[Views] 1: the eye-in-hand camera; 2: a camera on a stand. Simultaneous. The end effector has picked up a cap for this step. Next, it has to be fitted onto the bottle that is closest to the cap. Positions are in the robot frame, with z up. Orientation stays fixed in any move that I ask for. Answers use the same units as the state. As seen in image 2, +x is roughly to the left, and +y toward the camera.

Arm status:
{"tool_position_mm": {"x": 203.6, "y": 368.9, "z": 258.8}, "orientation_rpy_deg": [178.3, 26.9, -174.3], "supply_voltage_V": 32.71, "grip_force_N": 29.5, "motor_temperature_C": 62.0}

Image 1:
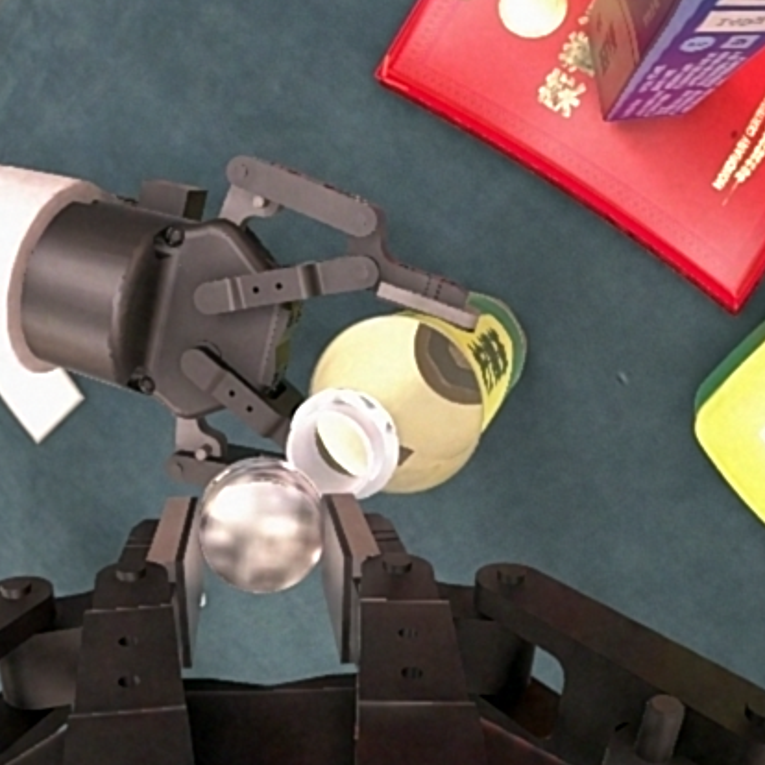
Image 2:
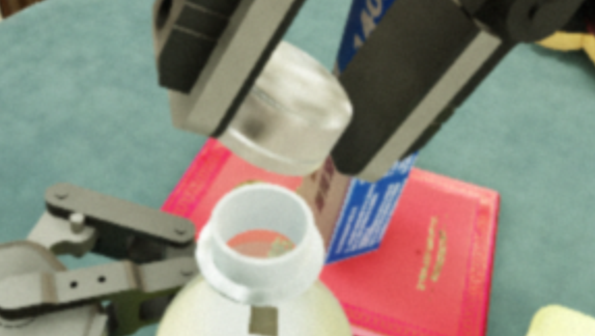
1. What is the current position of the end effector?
{"x": 203.6, "y": 368.9, "z": 258.8}
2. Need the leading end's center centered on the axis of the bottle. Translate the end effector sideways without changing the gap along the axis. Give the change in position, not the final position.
{"x": -2.3, "y": -4.4, "z": 0.0}
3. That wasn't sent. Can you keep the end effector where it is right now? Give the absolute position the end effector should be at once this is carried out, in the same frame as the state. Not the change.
{"x": 203.6, "y": 368.9, "z": 258.8}
